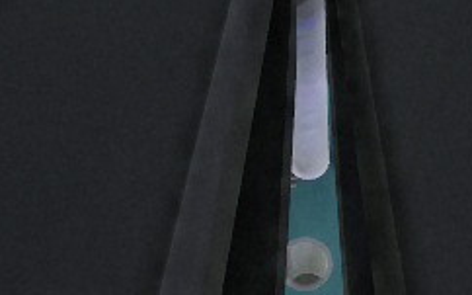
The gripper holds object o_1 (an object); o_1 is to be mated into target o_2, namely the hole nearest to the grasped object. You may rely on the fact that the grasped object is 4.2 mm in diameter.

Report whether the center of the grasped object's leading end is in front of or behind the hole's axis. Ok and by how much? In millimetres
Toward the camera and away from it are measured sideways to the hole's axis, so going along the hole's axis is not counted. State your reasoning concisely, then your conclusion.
Leading end at (308, 163), hole at (304, 263)
Gap along the axis ≈ 22.0 mm
Pushed straight in, it lands at (314, 247)
Its miss has a component of 15.4 px away from the viewer
Scale that way ≈ 8.01 px/mm
Offset = 15.4 / 8.01 = 1.9 mm
Answer: behind, 1.9 mm

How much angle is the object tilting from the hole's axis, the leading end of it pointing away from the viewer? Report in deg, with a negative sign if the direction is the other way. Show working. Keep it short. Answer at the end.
Leading end at (308, 163)
20 mm back along its center line: (302, 58)
If it were straight, that would be at (301, 56)
The difference has a component of 2.0 px toward the viewer
At about 9.68 px/mm, that's 2.0 / 9.68 = 0.2 mm
Its tail end leans asin(0.2 / 20) = 1° that way, so its leading end points away from the viewer
Answer: 1
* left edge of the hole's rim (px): (282, 265)
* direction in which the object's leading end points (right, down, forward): [0.04, 0.60, 0.80]
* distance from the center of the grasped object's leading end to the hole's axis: 2.3 mm
